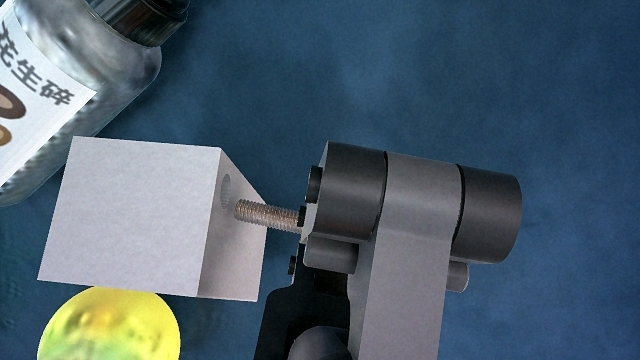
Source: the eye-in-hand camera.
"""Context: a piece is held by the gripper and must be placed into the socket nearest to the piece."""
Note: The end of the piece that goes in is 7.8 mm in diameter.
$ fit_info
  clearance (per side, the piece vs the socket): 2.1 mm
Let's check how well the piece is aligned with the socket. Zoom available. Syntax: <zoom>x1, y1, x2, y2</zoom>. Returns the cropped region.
<zoom>200, 140, 310, 250</zoom>
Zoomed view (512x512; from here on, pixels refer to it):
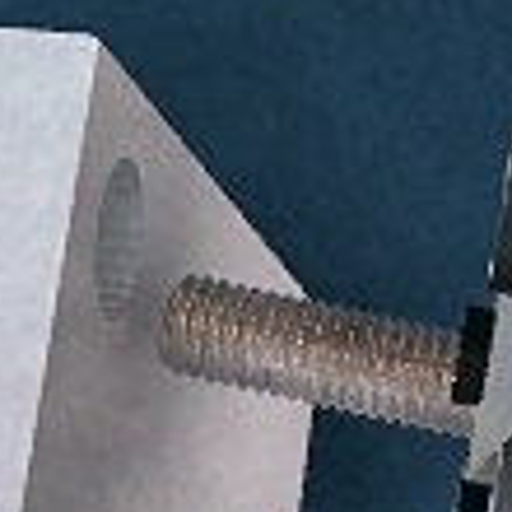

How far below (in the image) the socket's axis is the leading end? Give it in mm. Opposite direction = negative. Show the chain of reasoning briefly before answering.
Leading end at (170, 320), socket at (120, 238)
Gap along the axis ≈ 3.0 mm
Pushed straight in, it lands at (131, 317)
Its miss has a component of 77.1 px down in the image
Scale that way ≈ 13.54 px/mm
Offset = 77.1 / 13.54 = 5.7 mm
Final answer: 5.7

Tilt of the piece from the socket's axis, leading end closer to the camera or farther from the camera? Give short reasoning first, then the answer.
If it were straight, the piece would be seen about 75° from end-on
It's seen about 80° from end-on
Its tail end leans 80 - 75 = 5° farther from the camera, so its leading end points closer to the camera
Final answer: closer

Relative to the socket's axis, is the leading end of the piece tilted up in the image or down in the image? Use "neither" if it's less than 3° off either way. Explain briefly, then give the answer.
Leading end at (170, 320)
20 mm back along its center line: (430, 377)
If it were straight, that would be at (433, 344)
The difference has a component of 33.4 px down in the image
At about 13.47 px/mm, that's 33.4 / 13.47 = 2.5 mm
Its tail end leans asin(2.5 / 20) = 7° that way, so its leading end points up in the image
Final answer: up

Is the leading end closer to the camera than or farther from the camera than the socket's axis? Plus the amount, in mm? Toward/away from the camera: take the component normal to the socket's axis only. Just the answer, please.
farther, 5.2 mm

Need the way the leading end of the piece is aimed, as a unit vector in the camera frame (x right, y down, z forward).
[-0.98, -0.21, 0.02]
